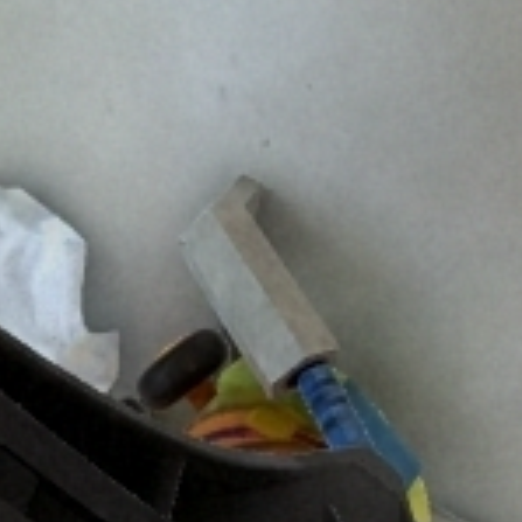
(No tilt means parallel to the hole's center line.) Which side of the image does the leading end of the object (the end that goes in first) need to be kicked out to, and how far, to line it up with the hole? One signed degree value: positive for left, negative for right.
5°
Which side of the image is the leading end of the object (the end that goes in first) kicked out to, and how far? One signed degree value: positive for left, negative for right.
-5°
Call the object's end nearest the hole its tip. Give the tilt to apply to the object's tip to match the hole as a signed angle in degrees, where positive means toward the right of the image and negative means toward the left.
-5°
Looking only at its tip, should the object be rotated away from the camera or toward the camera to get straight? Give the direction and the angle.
Toward the camera, 13°
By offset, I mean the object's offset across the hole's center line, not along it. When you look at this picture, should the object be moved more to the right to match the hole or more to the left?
left
